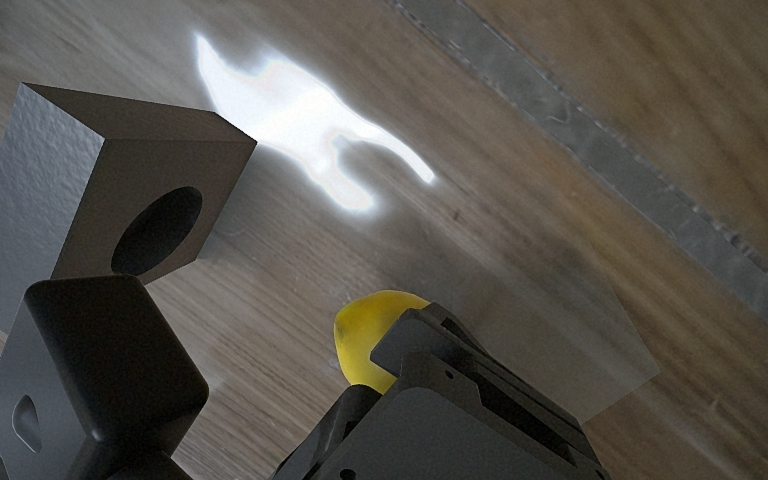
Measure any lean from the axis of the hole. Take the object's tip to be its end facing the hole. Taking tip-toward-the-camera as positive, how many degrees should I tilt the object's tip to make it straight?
-9 degrees
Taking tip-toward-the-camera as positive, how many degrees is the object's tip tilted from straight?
9 degrees
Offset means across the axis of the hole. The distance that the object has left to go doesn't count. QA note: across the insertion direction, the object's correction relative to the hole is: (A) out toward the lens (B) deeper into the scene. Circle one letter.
B
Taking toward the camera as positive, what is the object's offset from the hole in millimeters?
5.0 mm
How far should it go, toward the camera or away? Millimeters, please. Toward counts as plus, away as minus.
-5.0 mm
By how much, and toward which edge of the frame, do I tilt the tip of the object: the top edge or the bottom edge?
5° toward the top edge
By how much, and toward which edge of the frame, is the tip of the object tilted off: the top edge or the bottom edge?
5° toward the bottom edge
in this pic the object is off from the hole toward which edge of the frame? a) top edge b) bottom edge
a
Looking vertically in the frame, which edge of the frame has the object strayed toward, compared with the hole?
The top edge
